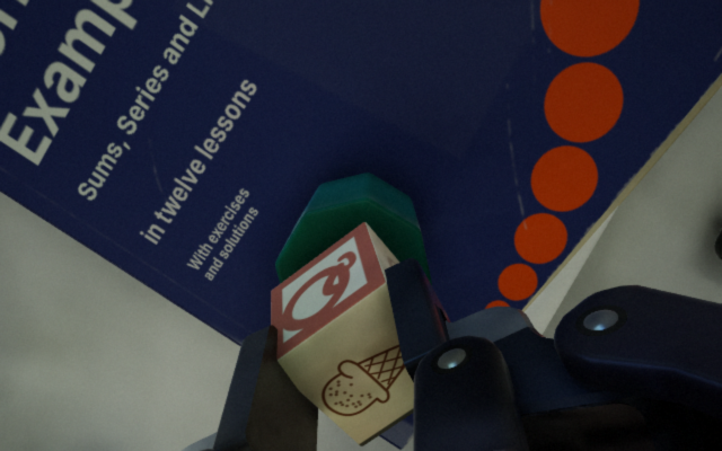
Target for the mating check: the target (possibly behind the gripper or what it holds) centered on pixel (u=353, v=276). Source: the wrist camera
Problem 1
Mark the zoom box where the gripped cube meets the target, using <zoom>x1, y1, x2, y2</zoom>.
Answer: <zoom>230, 171, 510, 451</zoom>
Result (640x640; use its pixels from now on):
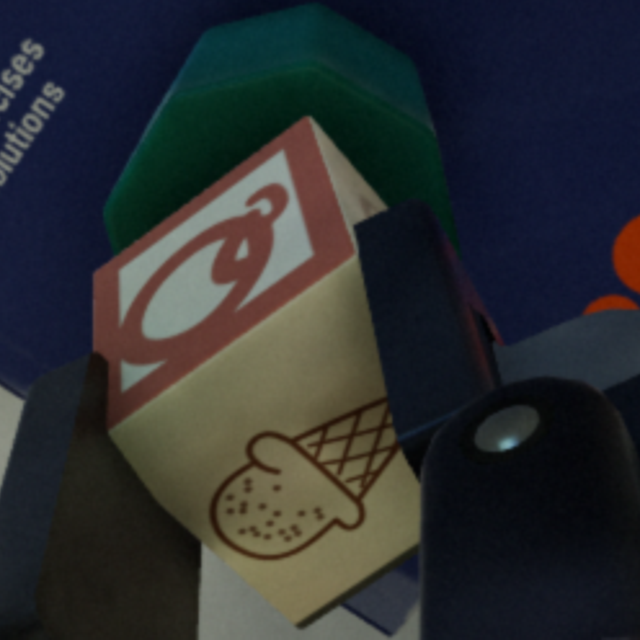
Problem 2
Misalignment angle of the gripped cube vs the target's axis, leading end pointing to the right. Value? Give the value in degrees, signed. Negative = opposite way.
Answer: -10
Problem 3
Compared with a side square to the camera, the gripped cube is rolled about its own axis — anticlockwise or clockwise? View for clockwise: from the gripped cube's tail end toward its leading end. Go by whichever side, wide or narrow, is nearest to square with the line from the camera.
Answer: anticlockwise
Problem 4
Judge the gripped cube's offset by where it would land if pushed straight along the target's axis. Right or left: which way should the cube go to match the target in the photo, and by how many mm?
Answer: Left, 0.9 mm
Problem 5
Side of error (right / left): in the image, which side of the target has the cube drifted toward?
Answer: Right
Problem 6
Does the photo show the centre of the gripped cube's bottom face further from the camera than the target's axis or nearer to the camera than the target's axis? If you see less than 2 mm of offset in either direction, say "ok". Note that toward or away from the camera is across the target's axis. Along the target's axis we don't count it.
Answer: further
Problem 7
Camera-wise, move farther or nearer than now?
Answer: Nearer
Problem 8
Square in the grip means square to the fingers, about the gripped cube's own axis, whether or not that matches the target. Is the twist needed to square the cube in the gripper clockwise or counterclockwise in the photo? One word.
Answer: clockwise
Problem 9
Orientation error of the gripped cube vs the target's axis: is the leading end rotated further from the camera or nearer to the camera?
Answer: nearer
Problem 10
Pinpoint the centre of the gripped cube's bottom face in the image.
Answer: [286, 288]
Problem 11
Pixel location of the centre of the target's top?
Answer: [281, 239]
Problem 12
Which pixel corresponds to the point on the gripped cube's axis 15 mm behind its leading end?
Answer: [305, 369]
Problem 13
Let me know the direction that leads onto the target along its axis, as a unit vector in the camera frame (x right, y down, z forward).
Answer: [0.02, -0.25, 0.97]
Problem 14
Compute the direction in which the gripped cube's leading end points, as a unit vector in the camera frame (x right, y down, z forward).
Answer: [-0.14, -0.42, 0.90]
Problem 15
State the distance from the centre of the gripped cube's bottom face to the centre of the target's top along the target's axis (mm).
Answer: 4.1
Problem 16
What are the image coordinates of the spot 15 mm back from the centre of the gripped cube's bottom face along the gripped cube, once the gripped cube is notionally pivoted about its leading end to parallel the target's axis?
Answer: [282, 345]
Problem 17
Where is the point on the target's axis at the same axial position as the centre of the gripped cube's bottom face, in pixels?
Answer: [280, 252]
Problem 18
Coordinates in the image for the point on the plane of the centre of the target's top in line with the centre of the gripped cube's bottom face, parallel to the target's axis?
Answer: [287, 274]
